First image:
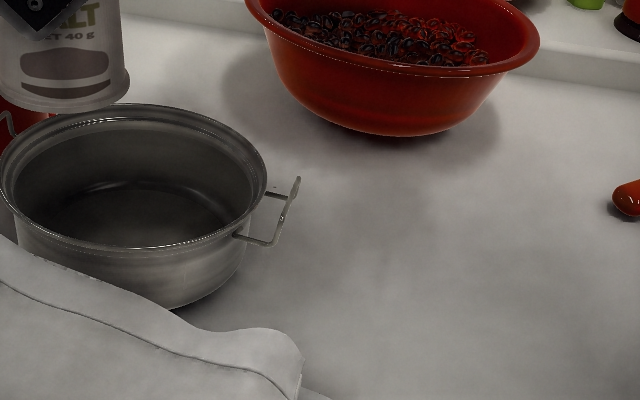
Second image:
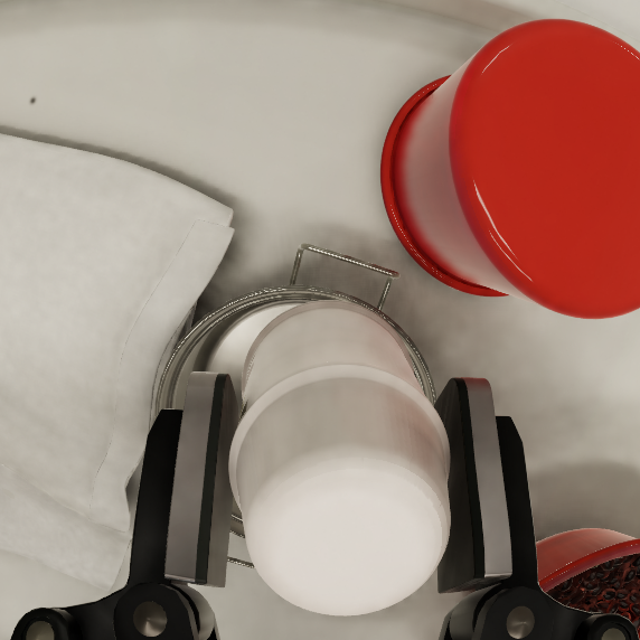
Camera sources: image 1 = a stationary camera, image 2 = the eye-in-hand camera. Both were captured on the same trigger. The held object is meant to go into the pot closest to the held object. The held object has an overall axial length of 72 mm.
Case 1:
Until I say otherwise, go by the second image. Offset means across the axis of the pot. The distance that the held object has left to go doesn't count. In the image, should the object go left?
Yes

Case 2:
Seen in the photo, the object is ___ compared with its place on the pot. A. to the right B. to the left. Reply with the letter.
A

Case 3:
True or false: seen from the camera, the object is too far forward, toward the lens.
True

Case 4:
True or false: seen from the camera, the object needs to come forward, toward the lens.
False
